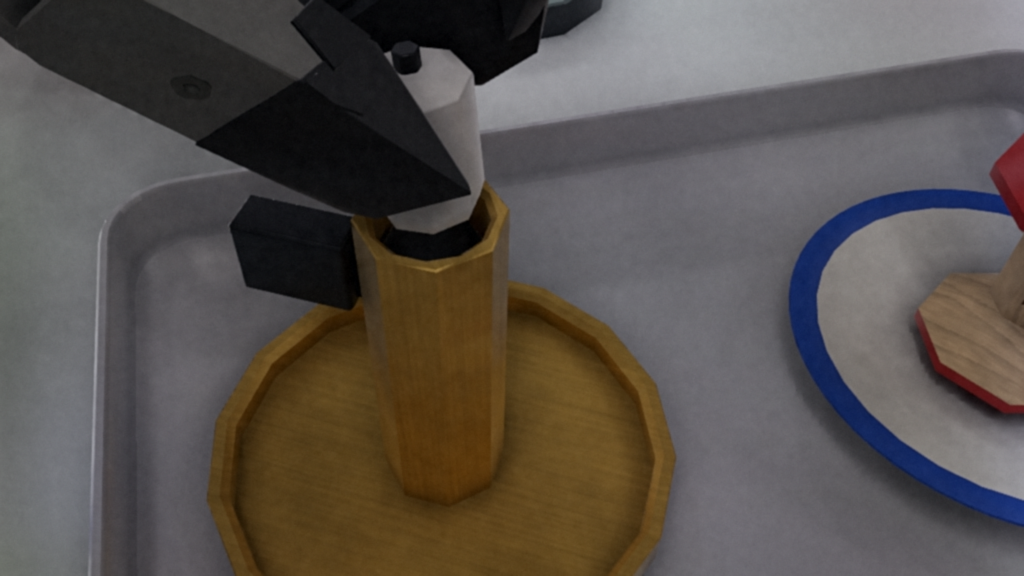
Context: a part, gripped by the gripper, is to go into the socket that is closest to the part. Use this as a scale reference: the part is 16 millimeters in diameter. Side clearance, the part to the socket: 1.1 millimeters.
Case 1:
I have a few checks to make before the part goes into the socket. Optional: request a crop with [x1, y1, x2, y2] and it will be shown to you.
[230, 0, 590, 360]
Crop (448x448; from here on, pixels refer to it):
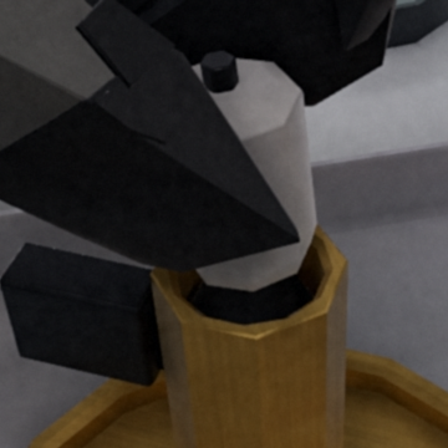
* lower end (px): (249, 251)
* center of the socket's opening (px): (250, 266)
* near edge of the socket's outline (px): (253, 321)
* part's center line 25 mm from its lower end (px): (220, 75)
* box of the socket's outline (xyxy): [174, 216, 326, 321]
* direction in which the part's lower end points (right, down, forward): [0.06, 0.69, 0.72]
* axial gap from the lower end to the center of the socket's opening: 2.9 mm
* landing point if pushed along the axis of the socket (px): (250, 268)
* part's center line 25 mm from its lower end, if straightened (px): (239, 78)
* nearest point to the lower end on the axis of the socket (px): (249, 249)
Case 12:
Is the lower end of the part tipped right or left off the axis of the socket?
right
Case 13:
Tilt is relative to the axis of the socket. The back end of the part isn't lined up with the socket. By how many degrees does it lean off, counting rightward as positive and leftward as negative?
-5°
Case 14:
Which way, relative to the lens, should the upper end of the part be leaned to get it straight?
Toward the lens
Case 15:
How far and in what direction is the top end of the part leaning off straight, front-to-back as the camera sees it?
2° away from the camera
